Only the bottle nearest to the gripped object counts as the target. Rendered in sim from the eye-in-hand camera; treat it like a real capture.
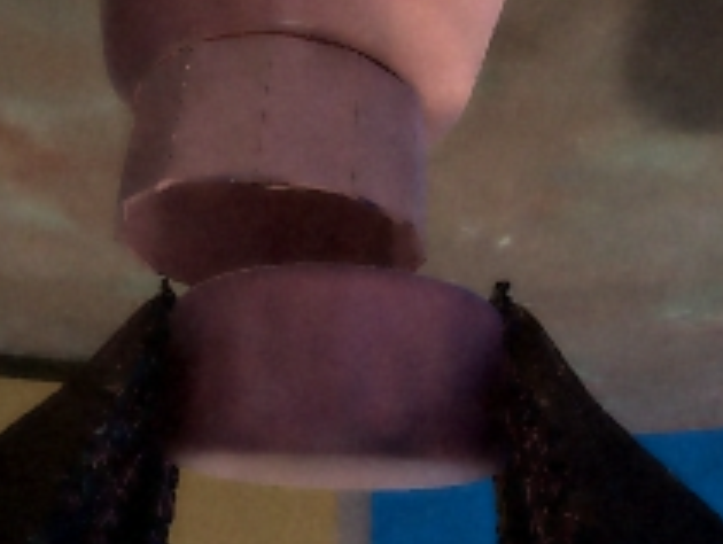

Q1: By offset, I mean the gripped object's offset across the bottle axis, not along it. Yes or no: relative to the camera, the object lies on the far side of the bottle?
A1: Yes
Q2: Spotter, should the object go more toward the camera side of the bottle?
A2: Yes
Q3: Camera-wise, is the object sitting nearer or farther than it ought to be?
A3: farther
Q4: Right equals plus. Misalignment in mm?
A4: 12 mm
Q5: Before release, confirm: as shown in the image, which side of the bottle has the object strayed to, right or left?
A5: Right
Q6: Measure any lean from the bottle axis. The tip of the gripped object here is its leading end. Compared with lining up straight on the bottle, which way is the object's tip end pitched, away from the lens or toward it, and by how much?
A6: Toward the lens, 1.7°
